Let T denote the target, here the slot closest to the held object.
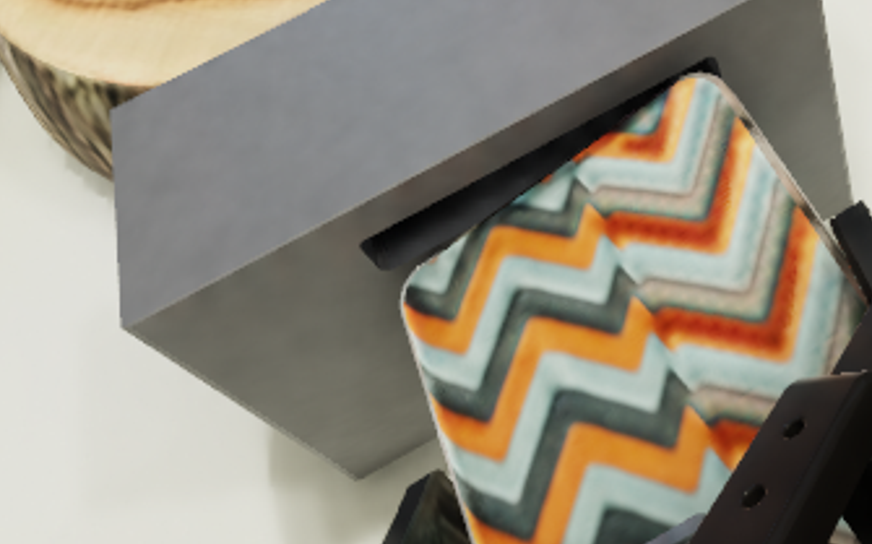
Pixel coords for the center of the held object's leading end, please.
[557, 182]
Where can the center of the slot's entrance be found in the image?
[548, 164]
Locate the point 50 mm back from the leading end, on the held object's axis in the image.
[661, 400]
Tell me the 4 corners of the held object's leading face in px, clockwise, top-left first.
[399, 276], [693, 63], [715, 89], [433, 291]
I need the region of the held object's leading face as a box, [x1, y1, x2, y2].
[399, 63, 715, 291]
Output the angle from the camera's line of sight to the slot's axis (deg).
51.7°
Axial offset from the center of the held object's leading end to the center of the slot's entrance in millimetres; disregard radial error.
3.1 mm
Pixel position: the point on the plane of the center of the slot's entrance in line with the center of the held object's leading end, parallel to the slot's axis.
[552, 171]
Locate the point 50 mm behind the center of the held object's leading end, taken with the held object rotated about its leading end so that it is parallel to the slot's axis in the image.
[660, 392]
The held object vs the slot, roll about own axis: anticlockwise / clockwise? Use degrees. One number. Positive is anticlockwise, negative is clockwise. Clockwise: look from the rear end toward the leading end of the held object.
14.2
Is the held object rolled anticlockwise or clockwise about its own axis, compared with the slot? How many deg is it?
Anticlockwise, 14.2°
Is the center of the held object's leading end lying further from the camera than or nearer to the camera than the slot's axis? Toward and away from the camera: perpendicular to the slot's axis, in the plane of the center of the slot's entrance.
Further
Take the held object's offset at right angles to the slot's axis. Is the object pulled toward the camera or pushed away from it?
pushed
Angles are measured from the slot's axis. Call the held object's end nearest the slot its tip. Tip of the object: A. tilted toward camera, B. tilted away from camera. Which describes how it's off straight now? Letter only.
A
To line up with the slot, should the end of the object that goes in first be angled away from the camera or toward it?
away
